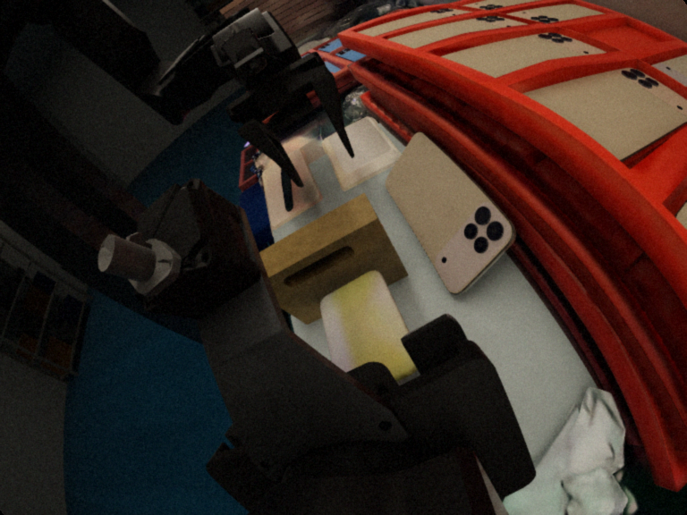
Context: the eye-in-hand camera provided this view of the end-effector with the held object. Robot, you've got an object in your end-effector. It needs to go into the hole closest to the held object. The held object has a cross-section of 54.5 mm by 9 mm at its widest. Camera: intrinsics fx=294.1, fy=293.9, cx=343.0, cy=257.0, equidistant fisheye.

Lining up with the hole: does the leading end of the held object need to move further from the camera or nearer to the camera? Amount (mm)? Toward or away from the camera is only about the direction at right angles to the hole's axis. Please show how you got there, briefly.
Leading end at (348, 285), hole at (318, 267)
Gap along the axis ≈ 12.1 mm
Pushed straight in, it lands at (344, 273)
Its miss has a component of 13.7 px further from the camera
Scale that way ≈ 0.78 px/mm
Offset = 13.7 / 0.78 = 17.6 mm
=> nearer, 17.6 mm

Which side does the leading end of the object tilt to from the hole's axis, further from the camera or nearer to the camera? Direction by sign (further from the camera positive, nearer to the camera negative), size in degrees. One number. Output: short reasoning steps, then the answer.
If it were straight, the object would be seen about 56° from end-on
It's seen about 44° from end-on
Its back end leans 56 - 44 = 12° nearer to the camera, so its leading end points further from the camera
=> 12

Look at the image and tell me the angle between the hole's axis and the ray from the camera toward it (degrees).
51°

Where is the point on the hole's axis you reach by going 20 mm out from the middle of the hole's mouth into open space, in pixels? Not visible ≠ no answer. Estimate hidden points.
(323, 288)

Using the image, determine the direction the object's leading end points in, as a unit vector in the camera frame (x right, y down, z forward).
[-0.21, -0.58, 0.79]

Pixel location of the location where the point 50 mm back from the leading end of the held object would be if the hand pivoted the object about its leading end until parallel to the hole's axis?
(367, 341)
